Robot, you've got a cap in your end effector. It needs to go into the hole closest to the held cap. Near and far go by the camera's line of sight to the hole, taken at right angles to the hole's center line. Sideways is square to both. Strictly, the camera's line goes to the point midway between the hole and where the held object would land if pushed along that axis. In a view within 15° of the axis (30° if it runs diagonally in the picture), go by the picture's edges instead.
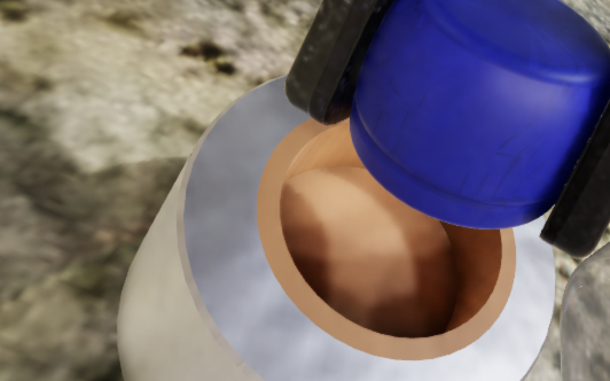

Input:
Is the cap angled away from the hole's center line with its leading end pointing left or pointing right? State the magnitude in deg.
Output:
right, 15°

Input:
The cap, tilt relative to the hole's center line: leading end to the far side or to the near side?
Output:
near side

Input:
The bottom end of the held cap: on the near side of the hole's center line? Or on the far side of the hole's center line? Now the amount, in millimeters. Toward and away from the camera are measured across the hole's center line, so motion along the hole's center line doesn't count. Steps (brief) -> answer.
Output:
Leading end at [458, 151], hole at [403, 217]
Gap along the axis ≈ 14.8 mm
Pushed straight in, it lands at [406, 206]
Its miss has a component of 10.0 px to the far side
Scale that way ≈ 5.36 px/mm
Offset = 10.0 / 5.36 = 1.9 mm
So: far side, 1.9 mm
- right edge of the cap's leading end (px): [551, 207]
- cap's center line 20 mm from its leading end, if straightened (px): [544, 60]
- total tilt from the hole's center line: 16°
